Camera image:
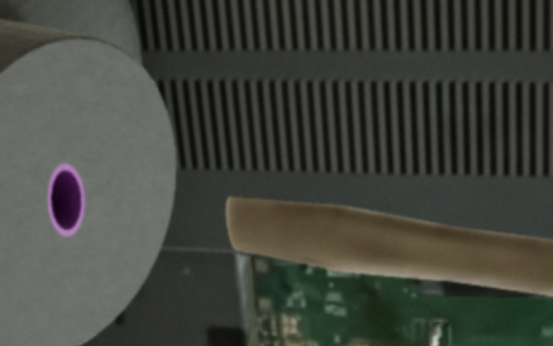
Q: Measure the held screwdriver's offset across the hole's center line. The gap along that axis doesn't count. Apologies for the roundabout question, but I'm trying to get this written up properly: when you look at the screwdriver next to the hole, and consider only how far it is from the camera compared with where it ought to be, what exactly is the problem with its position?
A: It's too close to the camera
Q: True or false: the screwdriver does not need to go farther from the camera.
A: False
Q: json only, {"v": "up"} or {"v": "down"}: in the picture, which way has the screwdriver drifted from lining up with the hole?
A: {"v": "up"}
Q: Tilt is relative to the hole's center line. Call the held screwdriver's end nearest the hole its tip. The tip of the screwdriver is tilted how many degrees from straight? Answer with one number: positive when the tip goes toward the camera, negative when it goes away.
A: +4°
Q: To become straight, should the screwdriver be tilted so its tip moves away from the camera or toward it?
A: It should be tilted so its tip moves away from the camera.
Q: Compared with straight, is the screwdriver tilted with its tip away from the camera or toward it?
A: It's tilted with its tip toward the camera.
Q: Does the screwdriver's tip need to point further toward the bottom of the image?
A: No
